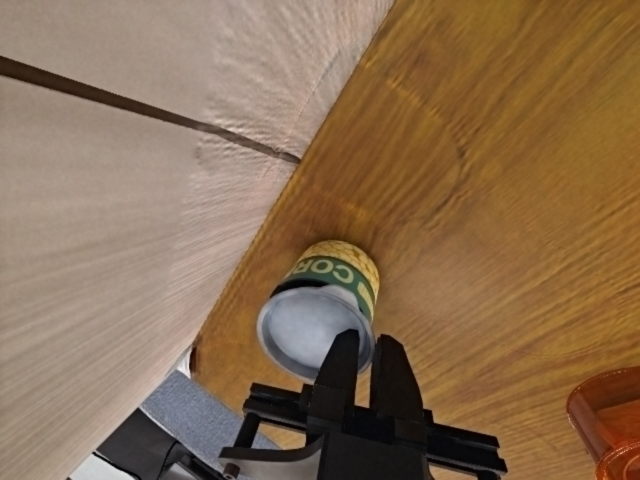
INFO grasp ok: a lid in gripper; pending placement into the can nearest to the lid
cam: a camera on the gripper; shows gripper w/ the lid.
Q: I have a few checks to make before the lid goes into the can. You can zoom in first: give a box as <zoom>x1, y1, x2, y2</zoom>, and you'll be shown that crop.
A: <zoom>240, 220, 420, 400</zoom>
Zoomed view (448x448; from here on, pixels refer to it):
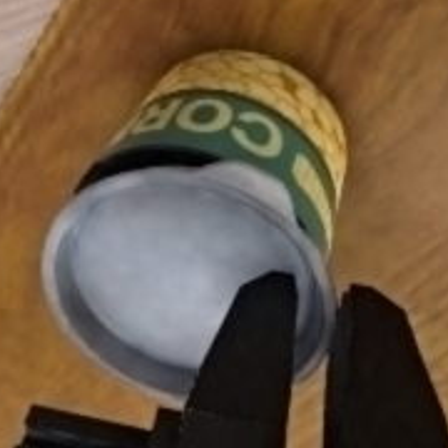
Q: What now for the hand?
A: Tilt the lid's back end 5° left and 3° to the far side, pivoting on its leading end. Shift the lid 2.1 mm left and 2.9 mm to the far side. Then push it straight in.
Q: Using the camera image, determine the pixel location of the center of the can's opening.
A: (187, 259)
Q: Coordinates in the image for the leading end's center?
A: (190, 273)
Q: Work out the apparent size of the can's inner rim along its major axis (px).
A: 259 px
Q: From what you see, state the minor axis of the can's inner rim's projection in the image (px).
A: 186 px
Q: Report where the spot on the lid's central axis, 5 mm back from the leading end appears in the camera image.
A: (186, 289)
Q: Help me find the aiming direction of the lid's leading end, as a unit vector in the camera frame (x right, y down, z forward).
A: [0.20, -0.39, 0.90]
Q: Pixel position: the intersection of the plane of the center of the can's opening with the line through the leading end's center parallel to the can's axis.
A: (199, 255)
